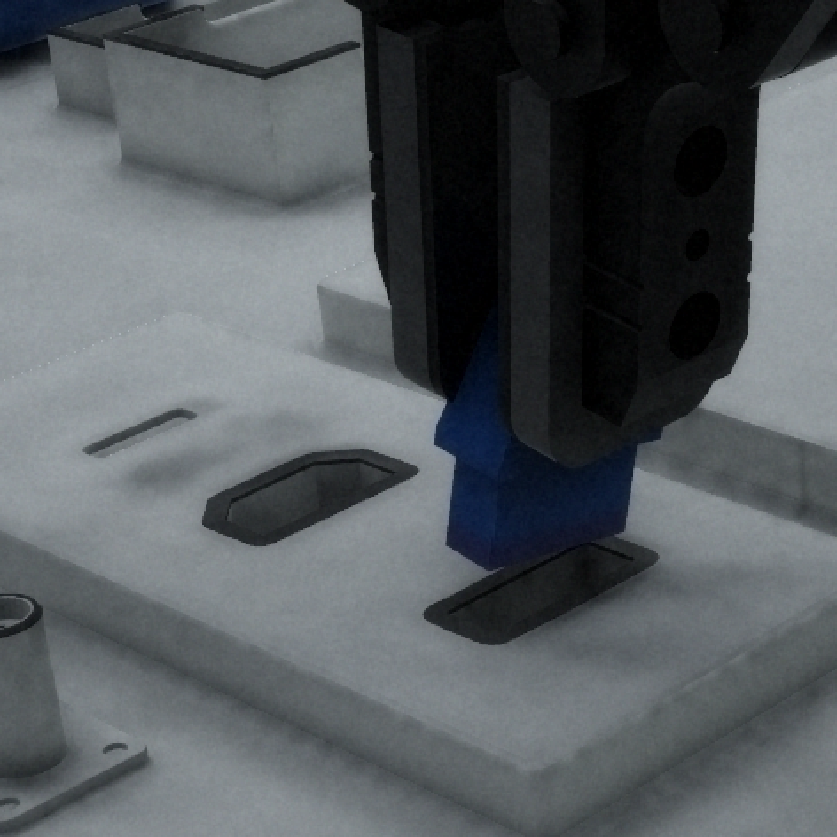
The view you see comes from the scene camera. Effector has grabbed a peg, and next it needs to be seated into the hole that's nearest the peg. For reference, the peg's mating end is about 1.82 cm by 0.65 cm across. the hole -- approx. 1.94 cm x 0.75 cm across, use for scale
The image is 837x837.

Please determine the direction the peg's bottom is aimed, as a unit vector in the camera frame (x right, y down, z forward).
[-0.14, 0.90, 0.41]
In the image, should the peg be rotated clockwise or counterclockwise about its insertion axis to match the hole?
counterclockwise
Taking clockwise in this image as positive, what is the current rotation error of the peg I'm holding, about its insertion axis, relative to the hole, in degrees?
+2°
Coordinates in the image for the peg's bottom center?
(536, 538)
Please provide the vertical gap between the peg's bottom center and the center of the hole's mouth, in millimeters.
6.5 mm
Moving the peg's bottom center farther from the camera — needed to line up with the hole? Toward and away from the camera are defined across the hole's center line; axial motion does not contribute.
yes
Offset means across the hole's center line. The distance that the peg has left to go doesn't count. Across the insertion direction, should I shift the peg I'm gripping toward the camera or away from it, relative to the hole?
I should shift it away from the camera.
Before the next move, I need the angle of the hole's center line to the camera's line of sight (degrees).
63°
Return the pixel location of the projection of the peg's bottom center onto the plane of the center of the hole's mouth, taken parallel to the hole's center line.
(542, 597)
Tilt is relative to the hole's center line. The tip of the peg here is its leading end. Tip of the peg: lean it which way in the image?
Right
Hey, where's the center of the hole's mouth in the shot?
(541, 585)
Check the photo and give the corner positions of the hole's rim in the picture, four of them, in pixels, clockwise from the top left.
(443, 612), (584, 539), (637, 558), (496, 634)
